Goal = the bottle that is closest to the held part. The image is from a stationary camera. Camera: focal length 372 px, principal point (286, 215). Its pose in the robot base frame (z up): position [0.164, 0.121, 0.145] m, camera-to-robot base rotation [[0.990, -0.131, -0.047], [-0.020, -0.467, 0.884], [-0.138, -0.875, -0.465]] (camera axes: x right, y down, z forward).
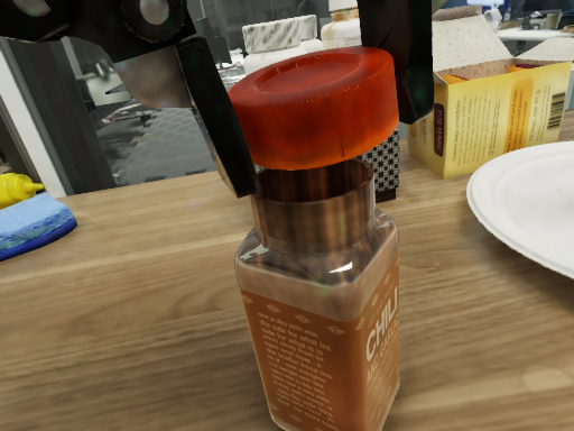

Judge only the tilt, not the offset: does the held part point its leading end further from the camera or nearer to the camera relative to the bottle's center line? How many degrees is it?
Further, 7°

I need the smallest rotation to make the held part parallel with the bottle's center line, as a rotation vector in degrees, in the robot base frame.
[-7, 5, 0]

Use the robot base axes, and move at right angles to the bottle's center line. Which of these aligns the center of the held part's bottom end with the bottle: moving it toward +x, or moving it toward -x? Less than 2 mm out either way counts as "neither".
-x

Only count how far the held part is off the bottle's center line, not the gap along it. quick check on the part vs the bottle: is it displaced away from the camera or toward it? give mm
away from the camera, 3 mm

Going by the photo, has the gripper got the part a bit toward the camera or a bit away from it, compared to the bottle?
A bit away from the camera, 3 mm.

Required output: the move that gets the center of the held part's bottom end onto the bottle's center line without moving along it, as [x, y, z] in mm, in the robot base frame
[-4.0, -2.5, 0.0]

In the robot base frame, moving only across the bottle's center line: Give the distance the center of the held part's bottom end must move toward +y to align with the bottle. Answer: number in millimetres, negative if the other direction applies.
-2

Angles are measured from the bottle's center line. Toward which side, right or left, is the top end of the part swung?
left

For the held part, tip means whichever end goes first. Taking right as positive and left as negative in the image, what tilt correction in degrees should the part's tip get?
-5°

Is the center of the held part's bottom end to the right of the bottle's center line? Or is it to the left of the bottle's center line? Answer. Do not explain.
Right

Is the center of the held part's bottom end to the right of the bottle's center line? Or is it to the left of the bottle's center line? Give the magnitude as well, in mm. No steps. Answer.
Right, 4 mm

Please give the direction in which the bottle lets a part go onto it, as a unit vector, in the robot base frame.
[0.00, 0.00, -1.00]
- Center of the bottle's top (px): (309, 176)
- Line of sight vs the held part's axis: 67°
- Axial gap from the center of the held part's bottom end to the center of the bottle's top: 13 mm
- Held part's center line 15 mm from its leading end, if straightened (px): (311, 74)
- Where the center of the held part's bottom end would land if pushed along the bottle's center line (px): (321, 171)
